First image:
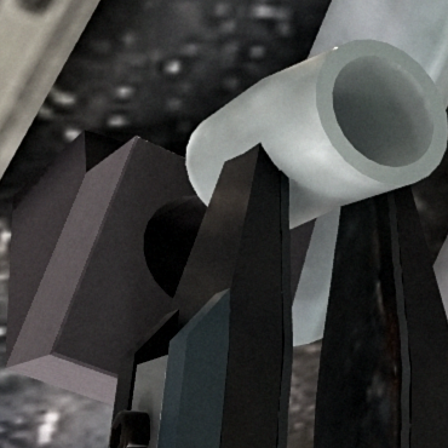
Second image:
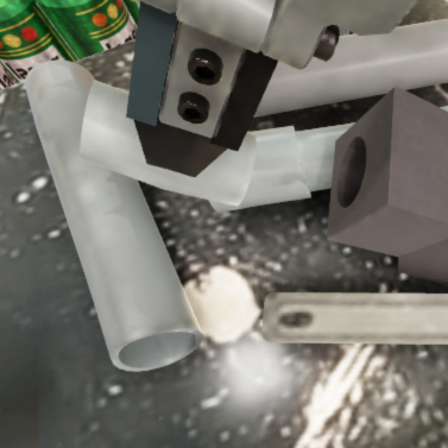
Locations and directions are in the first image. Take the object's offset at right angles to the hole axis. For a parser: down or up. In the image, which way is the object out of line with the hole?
up
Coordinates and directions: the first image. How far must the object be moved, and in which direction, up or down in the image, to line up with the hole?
8.8 mm down
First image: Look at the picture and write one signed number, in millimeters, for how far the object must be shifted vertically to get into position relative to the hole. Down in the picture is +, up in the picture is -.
+8.8 mm
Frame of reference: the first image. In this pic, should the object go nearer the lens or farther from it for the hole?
Farther
